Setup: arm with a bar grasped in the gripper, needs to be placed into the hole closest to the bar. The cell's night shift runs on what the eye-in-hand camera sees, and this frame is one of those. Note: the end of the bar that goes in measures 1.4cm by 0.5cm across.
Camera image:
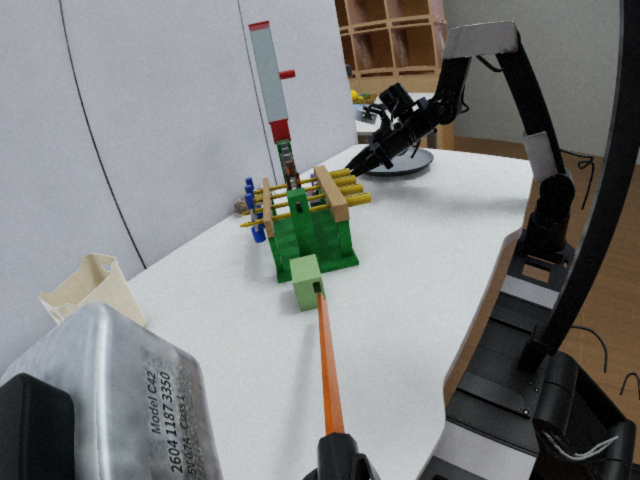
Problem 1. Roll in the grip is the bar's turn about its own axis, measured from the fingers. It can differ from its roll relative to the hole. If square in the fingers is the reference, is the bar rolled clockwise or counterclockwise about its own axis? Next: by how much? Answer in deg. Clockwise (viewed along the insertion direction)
Hard to tell from this view: probably between 12.0° clockwise and 15.0° counterclockwise. I'd look again from closer, or from another side.
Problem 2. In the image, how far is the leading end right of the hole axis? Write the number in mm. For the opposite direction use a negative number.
3.3
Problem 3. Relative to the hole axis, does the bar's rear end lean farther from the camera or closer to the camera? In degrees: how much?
closer, 21.2°
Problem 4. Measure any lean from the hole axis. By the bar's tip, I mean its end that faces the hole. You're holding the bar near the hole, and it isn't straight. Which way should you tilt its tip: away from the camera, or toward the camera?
toward
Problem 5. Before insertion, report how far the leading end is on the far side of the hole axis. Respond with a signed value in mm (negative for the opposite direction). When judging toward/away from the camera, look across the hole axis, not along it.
-1.6
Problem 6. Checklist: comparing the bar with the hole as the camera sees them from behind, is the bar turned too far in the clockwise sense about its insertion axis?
No
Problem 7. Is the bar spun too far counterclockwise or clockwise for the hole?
Counterclockwise
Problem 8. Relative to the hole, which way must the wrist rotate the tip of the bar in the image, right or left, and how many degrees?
Left, 2.8 degrees
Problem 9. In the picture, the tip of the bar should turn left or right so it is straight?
left
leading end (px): [321, 294]
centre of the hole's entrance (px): [317, 287]
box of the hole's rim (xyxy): [312, 281, 321, 293]
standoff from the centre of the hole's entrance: 18.6 mm
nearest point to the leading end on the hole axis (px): [319, 296]
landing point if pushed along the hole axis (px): [319, 285]
